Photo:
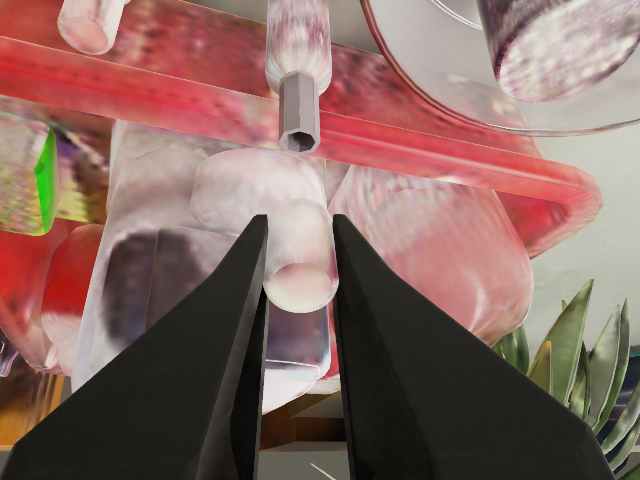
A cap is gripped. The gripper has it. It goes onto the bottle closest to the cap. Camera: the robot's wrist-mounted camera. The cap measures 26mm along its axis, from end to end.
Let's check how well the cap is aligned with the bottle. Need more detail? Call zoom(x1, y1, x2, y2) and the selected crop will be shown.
zoom(90, 40, 440, 390)
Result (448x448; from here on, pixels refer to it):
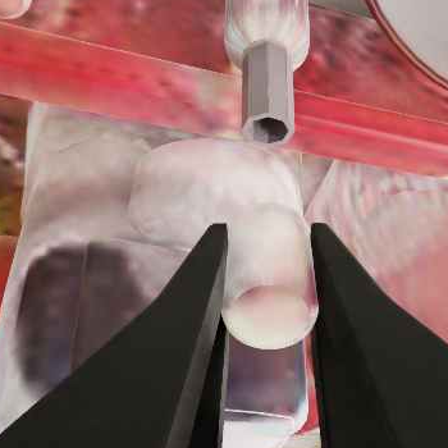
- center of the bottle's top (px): x=268, y=130
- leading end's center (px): x=270, y=235
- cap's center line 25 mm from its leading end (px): x=269, y=312
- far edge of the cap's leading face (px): x=270, y=268
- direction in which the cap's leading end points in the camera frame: [-0.03, -0.56, 0.83]
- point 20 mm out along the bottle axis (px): x=268, y=200
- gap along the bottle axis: 32 mm
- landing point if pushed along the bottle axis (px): x=269, y=116
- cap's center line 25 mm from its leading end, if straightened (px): x=271, y=351

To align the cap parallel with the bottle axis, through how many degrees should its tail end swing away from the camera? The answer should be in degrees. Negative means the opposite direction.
28

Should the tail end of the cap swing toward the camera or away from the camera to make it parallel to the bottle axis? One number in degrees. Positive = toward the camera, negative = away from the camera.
-28

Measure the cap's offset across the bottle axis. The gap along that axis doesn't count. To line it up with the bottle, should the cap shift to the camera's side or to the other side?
the other side

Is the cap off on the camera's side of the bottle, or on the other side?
the camera's side

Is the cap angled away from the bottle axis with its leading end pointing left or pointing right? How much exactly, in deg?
right, 1 degree
